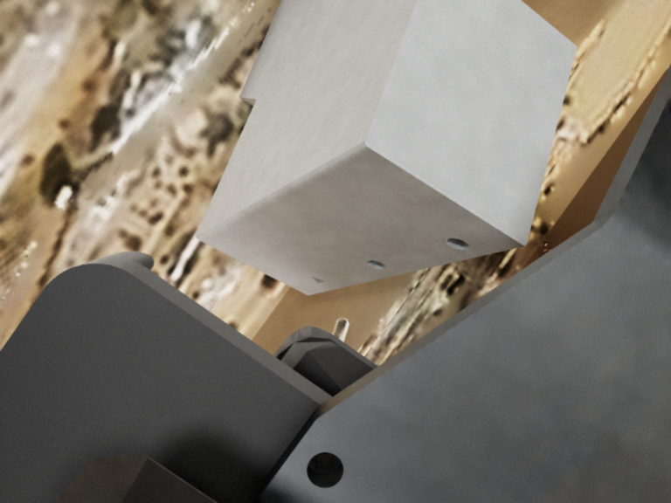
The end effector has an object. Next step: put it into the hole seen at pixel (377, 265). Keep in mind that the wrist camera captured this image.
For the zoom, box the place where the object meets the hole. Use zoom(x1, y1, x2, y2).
zoom(300, 230, 400, 330)
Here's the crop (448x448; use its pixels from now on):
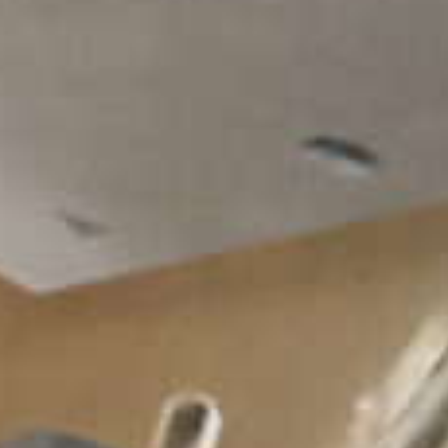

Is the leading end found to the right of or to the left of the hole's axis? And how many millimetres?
4 mm left

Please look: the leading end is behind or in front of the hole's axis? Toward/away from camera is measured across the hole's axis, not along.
behind

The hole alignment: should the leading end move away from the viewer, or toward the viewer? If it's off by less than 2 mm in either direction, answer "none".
toward

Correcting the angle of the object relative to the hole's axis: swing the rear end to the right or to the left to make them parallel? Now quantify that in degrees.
1.4° left

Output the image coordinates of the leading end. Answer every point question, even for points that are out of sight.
(197, 398)

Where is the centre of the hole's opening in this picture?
(345, 158)

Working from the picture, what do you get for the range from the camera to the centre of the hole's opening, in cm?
17.5 cm

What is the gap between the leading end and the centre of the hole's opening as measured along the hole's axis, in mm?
12

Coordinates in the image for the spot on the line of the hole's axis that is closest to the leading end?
(283, 342)

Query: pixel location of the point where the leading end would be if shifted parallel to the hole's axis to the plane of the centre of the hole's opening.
(256, 228)

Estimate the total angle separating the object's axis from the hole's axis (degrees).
5.9

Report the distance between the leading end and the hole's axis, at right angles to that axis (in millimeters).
17
